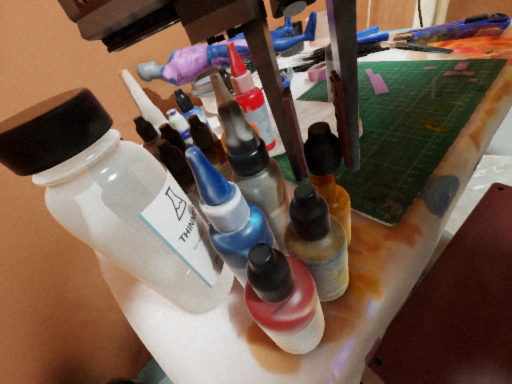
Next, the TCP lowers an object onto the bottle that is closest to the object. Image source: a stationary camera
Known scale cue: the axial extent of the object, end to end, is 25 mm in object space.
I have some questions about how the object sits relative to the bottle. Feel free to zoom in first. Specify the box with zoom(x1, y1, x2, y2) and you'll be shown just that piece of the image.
zoom(270, 110, 370, 210)
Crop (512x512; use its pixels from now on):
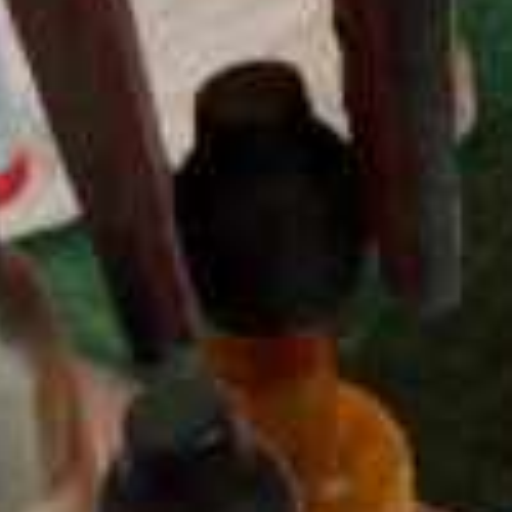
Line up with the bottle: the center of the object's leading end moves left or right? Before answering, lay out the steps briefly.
Leading end at (278, 279), bottle at (267, 349)
Gap along the axis ≈ 11.4 mm
Pushed straight on, it lands at (286, 354)
Its miss has a component of 18.3 px right
Scale that way ≈ 8.92 px/mm
Offset = 18.3 / 8.92 = 2.1 mm
=> left
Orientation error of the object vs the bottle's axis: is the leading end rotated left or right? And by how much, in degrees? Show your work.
Leading end at (278, 279)
20 mm back along its center line: (251, 128)
If it were straight, that would be at (261, 122)
The difference has a component of 10.4 px left
At about 10.65 px/mm, that's 10.4 / 10.65 = 1.0 mm
Its top leans asin(1.0 / 20) = 3° that way, so its leading end points right
=> 3° right
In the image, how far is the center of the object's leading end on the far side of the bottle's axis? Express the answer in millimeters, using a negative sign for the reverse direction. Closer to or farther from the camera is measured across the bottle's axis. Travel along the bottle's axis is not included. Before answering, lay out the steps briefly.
Leading end at (278, 279), bottle at (267, 349)
Gap along the axis ≈ 11.4 mm
Pushed straight on, it lands at (286, 354)
Its miss has a component of 7.8 px toward the camera
Scale that way ≈ 5.8 px/mm
Offset = 7.8 / 5.8 = 1.3 mm
=> -1.3
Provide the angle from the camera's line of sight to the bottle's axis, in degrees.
47
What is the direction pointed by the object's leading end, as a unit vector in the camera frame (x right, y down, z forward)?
[0.34, 0.66, 0.67]
